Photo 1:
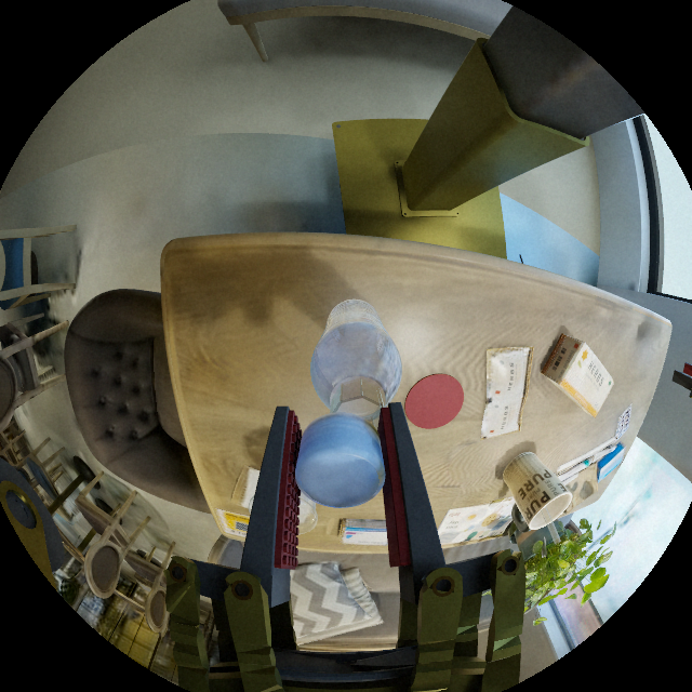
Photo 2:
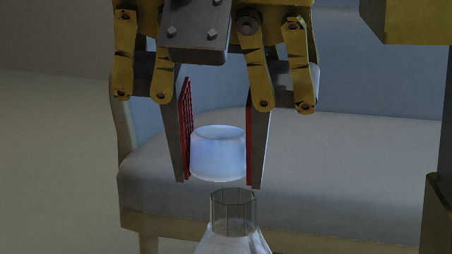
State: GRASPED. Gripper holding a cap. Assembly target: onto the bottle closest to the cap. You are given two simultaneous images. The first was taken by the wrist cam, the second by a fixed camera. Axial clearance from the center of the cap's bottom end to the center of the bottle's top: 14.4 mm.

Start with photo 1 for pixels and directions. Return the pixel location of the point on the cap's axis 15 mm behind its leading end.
(340, 468)
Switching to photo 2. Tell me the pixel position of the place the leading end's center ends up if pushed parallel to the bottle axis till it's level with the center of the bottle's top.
(218, 196)
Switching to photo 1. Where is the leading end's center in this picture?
(340, 443)
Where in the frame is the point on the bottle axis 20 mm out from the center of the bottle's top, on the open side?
(360, 448)
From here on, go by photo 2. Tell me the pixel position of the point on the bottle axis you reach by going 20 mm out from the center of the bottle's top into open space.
(233, 161)
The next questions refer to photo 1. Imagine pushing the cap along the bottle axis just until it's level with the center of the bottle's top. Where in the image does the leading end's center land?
(341, 424)
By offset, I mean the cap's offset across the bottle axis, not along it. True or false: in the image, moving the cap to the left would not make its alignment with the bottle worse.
False
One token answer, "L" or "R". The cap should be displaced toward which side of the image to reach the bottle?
R
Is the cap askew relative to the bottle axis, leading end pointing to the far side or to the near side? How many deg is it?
0 degrees
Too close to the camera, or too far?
Too far.
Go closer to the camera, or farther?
Closer.
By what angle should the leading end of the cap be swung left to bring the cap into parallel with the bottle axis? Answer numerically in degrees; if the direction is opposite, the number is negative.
-1
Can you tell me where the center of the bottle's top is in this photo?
(358, 421)
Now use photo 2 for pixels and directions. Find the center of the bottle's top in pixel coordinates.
(233, 196)
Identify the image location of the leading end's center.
(218, 171)
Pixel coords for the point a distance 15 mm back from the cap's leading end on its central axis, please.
(219, 145)
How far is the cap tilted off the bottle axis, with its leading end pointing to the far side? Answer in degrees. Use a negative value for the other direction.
0
